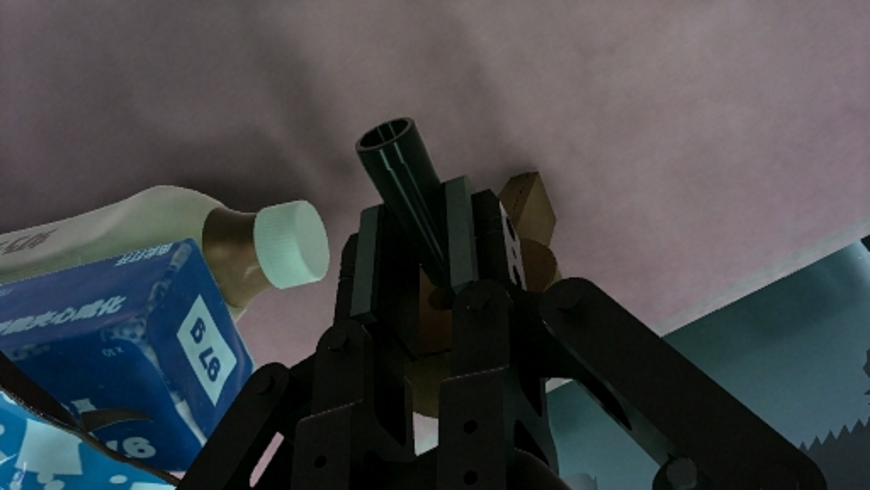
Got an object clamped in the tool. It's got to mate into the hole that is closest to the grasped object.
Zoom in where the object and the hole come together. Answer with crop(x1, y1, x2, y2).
crop(270, 60, 610, 400)
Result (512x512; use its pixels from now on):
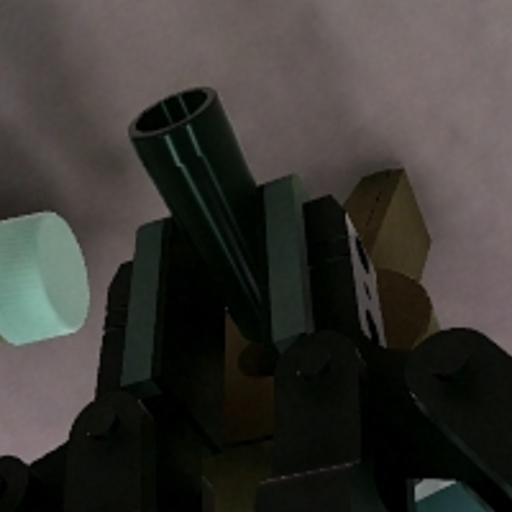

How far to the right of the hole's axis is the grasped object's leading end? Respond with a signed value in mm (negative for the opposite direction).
0

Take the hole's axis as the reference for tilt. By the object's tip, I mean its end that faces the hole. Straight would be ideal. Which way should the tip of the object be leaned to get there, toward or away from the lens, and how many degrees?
Toward the lens, 6°

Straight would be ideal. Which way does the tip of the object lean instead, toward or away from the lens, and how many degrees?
Away from the lens, 6°

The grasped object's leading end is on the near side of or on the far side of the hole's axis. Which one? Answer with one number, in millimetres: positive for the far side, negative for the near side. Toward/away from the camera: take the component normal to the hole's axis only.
-14

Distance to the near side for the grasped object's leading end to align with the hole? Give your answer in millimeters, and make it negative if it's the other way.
-14

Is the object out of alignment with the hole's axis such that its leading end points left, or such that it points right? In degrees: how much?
right, 1 degree

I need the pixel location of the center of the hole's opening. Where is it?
(283, 347)

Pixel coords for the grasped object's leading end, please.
(273, 320)

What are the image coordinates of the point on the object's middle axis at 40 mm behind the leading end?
(180, 129)

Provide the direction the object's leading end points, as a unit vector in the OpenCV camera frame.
[0.39, 0.79, 0.48]

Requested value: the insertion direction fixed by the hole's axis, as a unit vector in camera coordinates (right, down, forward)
[0.38, 0.84, 0.39]

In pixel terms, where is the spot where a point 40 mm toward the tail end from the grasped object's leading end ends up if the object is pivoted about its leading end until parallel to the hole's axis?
(182, 119)

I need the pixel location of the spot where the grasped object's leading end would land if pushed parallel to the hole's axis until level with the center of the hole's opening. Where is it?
(299, 377)

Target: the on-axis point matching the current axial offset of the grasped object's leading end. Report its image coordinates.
(258, 293)
